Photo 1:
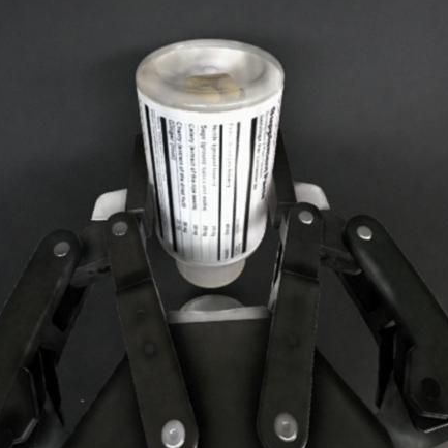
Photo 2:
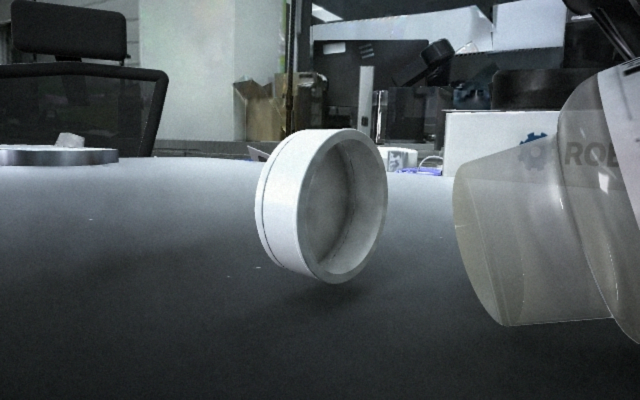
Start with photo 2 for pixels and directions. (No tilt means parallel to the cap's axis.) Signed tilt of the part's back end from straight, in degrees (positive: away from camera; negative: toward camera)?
-3°
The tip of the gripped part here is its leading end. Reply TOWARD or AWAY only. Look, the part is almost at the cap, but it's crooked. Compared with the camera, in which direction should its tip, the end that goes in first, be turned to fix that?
TOWARD
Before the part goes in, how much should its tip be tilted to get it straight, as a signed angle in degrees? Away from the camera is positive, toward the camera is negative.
-3°
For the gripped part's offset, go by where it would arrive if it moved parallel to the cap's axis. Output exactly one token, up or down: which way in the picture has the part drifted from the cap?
down
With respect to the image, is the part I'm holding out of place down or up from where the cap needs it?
down
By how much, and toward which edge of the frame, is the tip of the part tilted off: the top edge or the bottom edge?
21° toward the bottom edge
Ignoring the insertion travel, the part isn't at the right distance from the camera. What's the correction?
Bring it closer to the camera.
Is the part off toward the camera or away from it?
away
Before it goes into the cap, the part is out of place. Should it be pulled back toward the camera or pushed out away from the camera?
Pulled back
